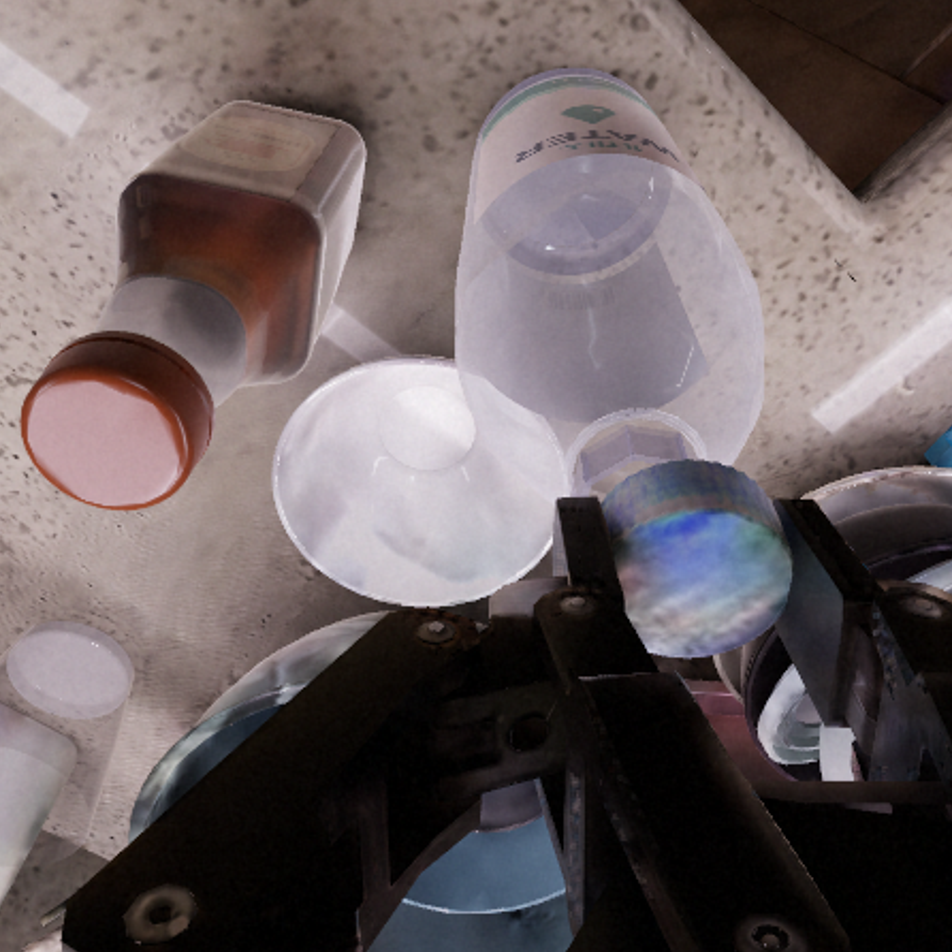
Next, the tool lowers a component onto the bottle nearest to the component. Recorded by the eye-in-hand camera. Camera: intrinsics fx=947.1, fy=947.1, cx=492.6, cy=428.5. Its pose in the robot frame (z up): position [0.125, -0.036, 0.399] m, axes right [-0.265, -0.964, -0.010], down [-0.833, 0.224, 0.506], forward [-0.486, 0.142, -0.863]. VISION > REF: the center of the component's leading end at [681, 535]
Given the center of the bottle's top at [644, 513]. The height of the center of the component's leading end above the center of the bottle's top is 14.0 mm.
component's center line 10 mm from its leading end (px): [691, 572]
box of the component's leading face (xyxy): [588, 458, 776, 605]
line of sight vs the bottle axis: 36°
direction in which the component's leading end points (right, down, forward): [0.01, -0.52, 0.85]
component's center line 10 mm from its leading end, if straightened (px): [691, 571]
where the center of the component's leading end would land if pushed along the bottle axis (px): [669, 491]
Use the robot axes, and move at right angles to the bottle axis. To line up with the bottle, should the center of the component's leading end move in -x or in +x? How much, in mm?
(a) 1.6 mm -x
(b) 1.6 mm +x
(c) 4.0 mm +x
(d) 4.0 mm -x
d
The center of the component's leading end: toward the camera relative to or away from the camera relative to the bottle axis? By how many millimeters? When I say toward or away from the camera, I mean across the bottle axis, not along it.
toward, 3.9 mm
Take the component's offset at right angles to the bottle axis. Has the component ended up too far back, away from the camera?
No
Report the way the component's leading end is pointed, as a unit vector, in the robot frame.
[0.02, -0.01, -1.00]
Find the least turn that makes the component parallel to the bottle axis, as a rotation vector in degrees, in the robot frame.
[0, 1, 0]
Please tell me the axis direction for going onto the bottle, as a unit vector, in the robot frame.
[0.00, 0.00, -1.00]
